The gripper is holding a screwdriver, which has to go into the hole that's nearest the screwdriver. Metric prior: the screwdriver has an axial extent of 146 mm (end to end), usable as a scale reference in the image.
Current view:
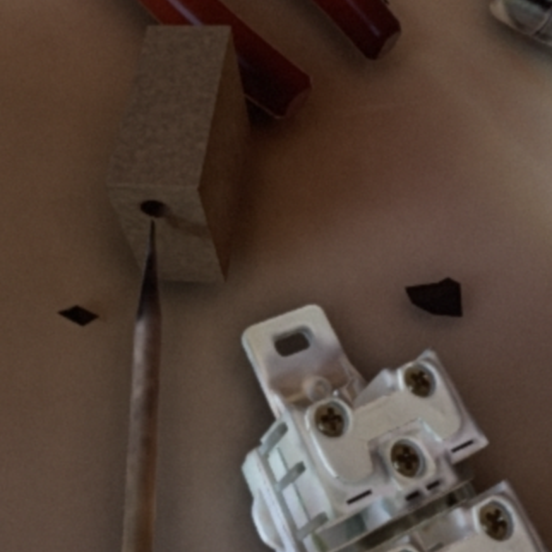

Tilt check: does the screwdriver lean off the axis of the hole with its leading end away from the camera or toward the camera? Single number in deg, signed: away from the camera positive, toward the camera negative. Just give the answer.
-0.6
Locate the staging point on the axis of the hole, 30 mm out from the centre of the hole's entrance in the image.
(120, 358)
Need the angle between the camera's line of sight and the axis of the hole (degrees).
58.9°
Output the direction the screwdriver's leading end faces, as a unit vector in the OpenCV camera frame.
[-0.03, -0.79, 0.61]
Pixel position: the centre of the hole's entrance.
(155, 209)
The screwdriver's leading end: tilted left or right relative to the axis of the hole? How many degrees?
Left, 9.1°
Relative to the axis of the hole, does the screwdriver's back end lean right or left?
Right
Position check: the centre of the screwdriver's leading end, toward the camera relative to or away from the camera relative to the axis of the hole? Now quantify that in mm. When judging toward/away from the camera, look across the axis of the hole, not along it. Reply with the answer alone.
Away, 2 mm
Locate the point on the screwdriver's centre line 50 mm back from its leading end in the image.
(140, 506)
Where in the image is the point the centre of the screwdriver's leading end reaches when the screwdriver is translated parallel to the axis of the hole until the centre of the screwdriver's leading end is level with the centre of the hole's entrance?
(155, 214)
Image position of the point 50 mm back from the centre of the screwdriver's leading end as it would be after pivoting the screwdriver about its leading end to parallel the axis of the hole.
(89, 500)
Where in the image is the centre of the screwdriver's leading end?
(153, 224)
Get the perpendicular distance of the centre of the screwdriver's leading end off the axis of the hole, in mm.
2 mm
